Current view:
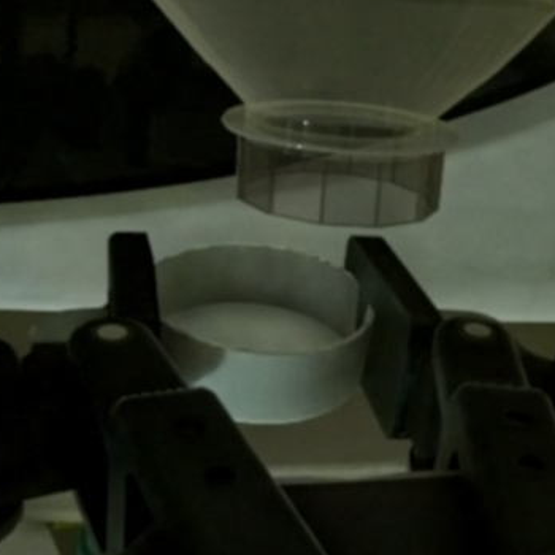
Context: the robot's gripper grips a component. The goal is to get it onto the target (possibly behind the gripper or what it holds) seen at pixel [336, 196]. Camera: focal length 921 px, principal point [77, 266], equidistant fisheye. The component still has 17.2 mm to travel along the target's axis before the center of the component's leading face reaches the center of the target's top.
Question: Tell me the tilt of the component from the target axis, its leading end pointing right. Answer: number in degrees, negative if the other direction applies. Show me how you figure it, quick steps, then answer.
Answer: Leading end at [259, 292]
10 mm back along its center line: [253, 342]
If it were straight, that would be at [255, 345]
The difference has a component of 2.6 px left
At about 5.65 px/mm, that's 2.6 / 5.65 = 0.5 mm
Its rear end leans asin(0.5 / 10) = 3° that way, so its leading end points right
So: 3

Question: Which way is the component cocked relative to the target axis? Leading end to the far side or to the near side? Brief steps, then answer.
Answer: Leading end at [259, 292]
10 mm back along its center line: [253, 342]
If it were straight, that would be at [255, 345]
The difference has a component of 2.5 px to the far side
At about 2.37 px/mm, that's 2.5 / 2.37 = 1.1 mm
Its rear end leans asin(1.1 / 10) = 6° that way, so its leading end points to the near side
So: near side
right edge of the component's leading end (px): [374, 306]
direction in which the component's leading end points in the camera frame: [0.01, -0.89, -0.45]
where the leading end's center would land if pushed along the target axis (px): [265, 195]
